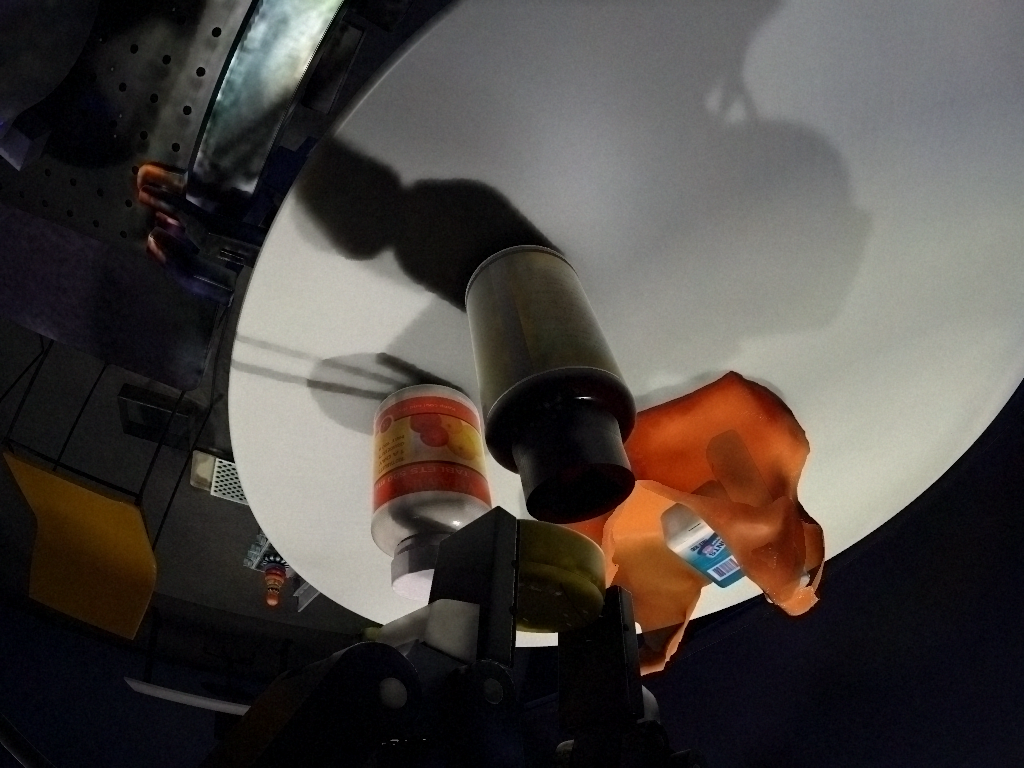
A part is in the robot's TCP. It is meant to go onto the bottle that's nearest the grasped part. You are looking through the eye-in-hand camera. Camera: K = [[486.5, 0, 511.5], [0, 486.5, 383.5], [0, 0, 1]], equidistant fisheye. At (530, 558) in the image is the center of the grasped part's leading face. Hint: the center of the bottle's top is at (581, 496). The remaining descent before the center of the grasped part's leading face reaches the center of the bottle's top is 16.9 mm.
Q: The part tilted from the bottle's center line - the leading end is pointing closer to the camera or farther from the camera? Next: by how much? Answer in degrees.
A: farther, 6 degrees
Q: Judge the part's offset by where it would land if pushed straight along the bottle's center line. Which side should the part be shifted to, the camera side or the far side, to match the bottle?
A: The far side, 3.5 mm.
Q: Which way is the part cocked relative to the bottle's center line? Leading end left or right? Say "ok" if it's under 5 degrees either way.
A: right
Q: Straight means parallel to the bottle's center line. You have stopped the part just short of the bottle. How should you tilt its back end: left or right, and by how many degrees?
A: Right, 17°
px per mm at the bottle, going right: 3.4
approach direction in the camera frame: [-0.15, -0.70, 0.69]
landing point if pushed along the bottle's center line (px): (520, 504)
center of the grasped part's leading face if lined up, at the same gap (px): (595, 547)
